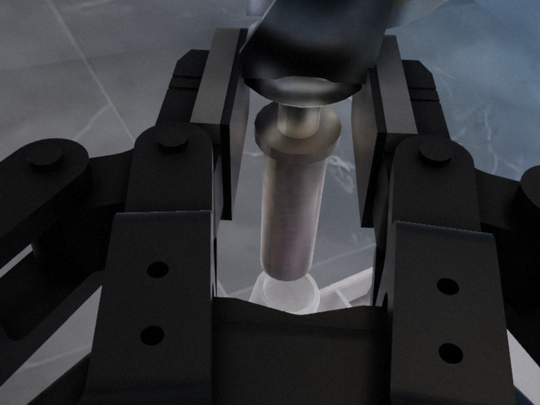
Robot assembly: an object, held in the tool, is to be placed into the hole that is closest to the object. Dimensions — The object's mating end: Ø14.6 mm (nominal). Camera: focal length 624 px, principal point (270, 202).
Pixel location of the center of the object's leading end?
(285, 264)
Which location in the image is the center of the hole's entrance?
(288, 289)
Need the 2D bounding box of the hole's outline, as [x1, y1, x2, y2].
[264, 268, 313, 310]
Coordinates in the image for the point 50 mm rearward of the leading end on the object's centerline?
(301, 136)
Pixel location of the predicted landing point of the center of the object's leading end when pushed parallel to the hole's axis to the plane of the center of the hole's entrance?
(275, 290)
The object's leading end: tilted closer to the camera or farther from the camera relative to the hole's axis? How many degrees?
Farther, 5.6°
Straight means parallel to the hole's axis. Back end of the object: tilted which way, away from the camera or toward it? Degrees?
Toward the camera, 5.6°
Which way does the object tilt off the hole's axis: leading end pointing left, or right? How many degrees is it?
Right, 8.2°
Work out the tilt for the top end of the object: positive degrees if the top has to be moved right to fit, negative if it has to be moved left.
+8.2°
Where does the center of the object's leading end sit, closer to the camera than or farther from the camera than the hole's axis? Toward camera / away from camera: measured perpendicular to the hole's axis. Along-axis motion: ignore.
Closer
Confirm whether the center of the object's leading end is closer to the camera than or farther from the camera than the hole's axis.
Closer
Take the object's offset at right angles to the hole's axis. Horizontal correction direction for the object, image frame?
right
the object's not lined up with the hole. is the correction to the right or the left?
to the right
